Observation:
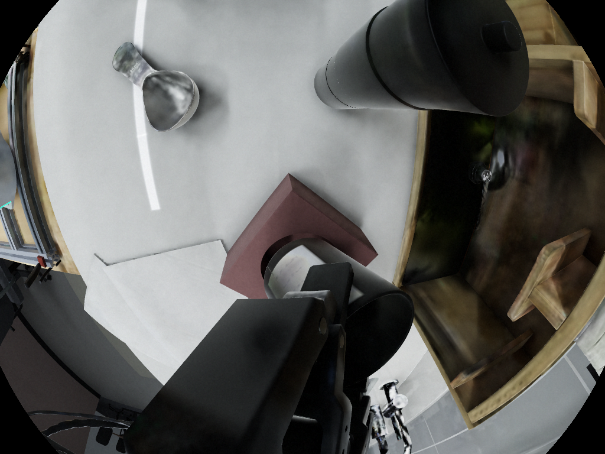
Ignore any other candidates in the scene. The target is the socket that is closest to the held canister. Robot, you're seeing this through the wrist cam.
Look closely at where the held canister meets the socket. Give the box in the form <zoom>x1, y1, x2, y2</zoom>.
<zoom>220, 140, 480, 400</zoom>
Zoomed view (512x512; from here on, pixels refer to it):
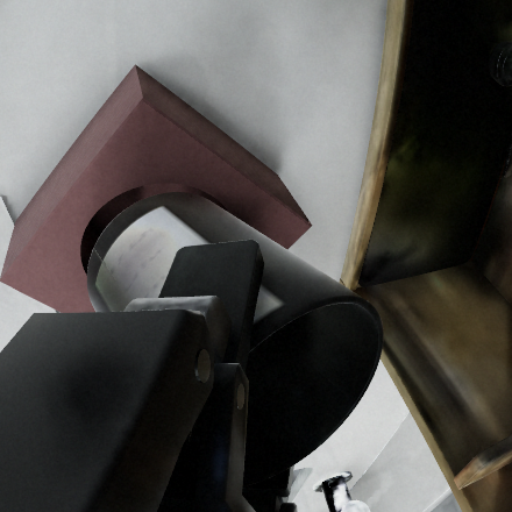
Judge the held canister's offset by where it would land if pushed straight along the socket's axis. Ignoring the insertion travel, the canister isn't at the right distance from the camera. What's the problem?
It's too close to the camera.
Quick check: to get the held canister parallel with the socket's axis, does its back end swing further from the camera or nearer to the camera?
Further
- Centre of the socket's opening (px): x=160, y=252
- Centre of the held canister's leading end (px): x=163, y=266
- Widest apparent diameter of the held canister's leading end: 158 px
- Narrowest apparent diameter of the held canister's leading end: 127 px
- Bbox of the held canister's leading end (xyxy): [85, 190, 230, 331]
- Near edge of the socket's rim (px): x=148, y=184
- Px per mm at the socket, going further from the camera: 1.9
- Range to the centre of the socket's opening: 18.6 cm
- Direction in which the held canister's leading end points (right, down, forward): [-0.40, -0.27, 0.88]
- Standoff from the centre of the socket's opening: 10.2 mm
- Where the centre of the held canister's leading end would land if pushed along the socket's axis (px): x=160, y=250
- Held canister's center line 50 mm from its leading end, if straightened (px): x=181, y=367
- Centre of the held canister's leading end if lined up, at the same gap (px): x=163, y=268
